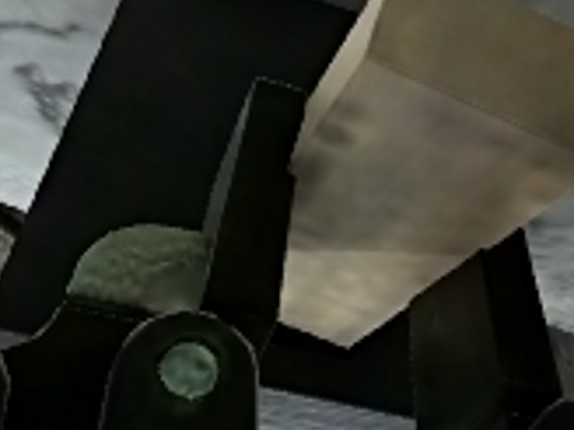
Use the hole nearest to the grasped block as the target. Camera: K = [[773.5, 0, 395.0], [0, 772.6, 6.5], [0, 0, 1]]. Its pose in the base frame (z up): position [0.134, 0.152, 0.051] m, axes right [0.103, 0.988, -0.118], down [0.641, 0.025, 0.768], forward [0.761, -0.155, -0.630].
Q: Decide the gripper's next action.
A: Roll the grasped block 8° counterclockwise, as seen from its back end. Then push it straight in.
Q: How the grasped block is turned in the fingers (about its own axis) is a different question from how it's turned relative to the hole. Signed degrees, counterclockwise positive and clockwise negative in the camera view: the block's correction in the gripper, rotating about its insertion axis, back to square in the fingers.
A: 8°
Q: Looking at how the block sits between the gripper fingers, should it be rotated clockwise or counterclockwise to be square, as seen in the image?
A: Counterclockwise
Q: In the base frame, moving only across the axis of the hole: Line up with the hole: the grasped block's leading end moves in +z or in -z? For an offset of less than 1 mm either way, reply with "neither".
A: neither
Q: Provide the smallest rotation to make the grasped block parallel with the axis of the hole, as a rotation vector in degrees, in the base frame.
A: [0, 0, 0]
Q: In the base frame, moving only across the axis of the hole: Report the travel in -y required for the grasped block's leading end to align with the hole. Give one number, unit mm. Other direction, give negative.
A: -0.1
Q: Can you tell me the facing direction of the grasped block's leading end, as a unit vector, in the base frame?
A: [0.89, -0.46, 0.00]
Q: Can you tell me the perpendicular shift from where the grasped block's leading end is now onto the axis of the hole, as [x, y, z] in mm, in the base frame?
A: [0.0, 0.1, 0.4]
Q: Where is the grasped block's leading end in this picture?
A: [292, 279]
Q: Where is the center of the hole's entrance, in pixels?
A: [285, 290]
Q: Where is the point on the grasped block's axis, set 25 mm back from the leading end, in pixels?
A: [339, 229]
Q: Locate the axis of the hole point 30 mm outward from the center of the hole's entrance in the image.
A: [339, 232]
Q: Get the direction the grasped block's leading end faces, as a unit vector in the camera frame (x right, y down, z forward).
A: [-0.37, 0.56, 0.74]
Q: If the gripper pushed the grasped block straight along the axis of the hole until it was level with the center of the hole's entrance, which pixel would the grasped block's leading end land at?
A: [284, 288]
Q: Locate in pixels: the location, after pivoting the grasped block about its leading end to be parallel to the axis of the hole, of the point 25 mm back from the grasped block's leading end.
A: [339, 229]
